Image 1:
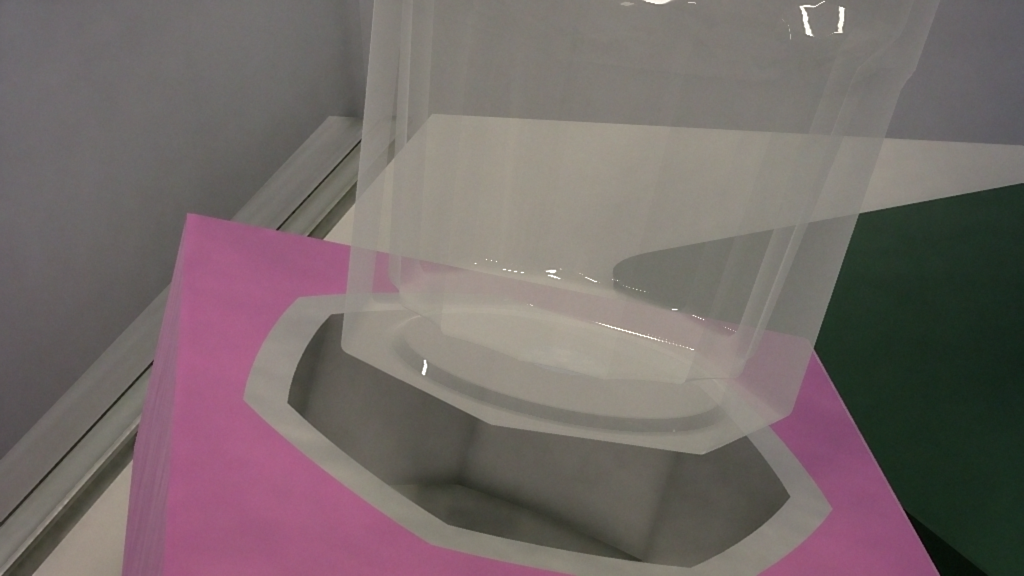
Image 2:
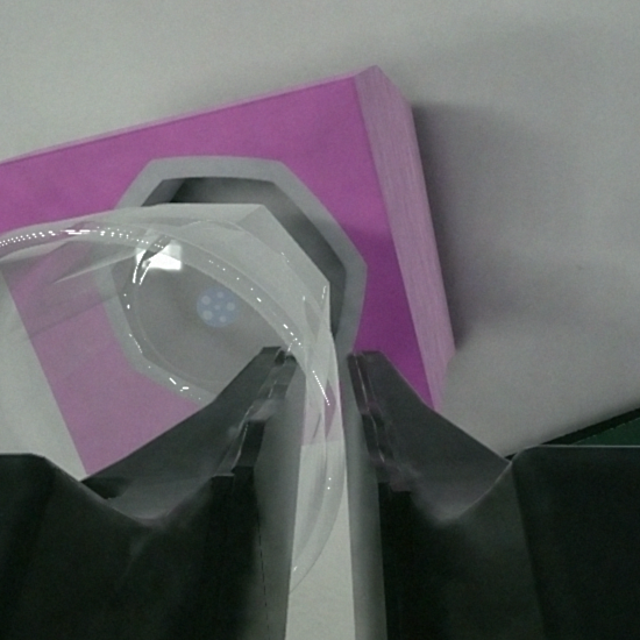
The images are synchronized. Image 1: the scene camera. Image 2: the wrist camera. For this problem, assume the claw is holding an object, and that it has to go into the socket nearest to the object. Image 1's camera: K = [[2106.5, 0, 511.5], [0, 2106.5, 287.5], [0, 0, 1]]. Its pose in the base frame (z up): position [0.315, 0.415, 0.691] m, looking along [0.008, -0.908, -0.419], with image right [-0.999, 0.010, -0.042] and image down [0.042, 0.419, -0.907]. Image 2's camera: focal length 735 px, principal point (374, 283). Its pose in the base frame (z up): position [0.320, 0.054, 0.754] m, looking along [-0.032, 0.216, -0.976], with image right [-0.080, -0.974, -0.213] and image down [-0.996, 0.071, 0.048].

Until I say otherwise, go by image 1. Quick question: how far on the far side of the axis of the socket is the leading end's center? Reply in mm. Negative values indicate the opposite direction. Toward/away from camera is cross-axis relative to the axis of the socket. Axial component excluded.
0.4

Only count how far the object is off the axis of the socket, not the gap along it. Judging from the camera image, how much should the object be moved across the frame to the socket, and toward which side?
0.9 mm toward the left

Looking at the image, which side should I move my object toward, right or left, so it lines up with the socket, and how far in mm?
Left, 0.9 mm

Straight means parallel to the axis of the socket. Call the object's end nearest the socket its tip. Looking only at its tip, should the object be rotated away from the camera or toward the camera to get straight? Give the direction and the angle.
Away from the camera, 7°

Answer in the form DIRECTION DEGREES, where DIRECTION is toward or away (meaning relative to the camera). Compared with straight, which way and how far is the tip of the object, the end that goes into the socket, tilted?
toward 7

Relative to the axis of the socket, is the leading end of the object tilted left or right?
Right

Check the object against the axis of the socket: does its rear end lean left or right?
Left

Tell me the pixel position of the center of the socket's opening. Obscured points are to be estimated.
(538, 422)

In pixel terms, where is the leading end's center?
(560, 369)

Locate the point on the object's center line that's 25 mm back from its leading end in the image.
(596, 202)

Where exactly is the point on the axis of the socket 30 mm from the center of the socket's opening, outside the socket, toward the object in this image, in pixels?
(595, 236)

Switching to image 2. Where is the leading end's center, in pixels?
(218, 305)

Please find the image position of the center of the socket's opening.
(227, 291)

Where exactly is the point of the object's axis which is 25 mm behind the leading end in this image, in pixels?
(197, 334)

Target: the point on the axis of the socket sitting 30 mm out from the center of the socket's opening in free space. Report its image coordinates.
(189, 331)

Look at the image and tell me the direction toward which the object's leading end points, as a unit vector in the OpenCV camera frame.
[0.02, -0.27, 0.96]

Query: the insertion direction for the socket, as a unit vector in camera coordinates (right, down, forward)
[0.15, -0.34, 0.93]

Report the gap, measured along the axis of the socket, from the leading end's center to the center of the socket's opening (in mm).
8.9

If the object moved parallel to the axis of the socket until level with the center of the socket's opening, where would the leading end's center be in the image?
(228, 294)

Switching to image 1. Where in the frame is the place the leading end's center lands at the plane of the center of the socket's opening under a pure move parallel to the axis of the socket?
(544, 423)

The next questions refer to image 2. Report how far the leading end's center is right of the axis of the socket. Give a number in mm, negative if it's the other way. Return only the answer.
0.4

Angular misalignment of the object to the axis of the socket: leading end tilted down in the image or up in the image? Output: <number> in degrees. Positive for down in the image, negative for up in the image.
5

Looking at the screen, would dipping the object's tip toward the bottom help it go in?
No

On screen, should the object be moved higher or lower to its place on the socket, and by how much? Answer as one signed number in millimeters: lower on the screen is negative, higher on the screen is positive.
+0.9 mm

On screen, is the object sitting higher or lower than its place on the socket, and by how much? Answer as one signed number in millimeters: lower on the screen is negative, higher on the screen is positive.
-0.9 mm
